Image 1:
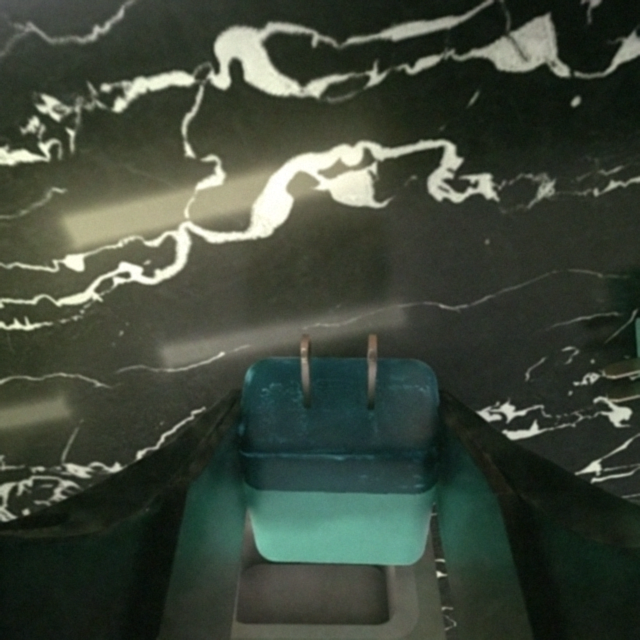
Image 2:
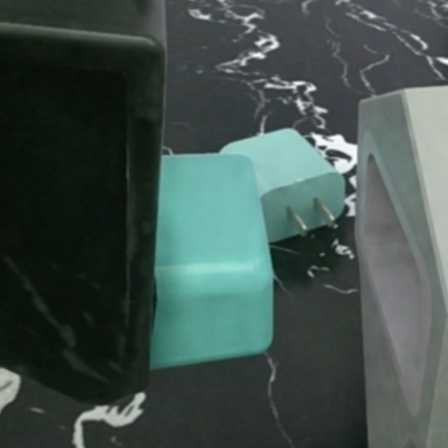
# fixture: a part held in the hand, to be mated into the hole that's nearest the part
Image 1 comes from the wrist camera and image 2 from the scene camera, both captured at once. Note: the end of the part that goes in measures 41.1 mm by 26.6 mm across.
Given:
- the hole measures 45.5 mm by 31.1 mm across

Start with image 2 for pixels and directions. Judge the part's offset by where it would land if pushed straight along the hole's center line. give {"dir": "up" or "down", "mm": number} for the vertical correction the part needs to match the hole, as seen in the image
{"dir": "down", "mm": 6.0}
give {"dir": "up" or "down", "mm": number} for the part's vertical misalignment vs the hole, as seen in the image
{"dir": "up", "mm": 6.0}
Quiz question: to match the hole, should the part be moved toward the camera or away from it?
Toward it
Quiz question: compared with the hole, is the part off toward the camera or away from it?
Away from it
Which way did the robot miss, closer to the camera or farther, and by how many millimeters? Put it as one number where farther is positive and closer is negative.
+4.4 mm
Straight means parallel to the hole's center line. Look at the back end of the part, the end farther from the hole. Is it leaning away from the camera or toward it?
Toward it
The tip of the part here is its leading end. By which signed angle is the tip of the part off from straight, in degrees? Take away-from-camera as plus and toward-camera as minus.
+3°
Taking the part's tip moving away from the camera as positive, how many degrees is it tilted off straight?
3°
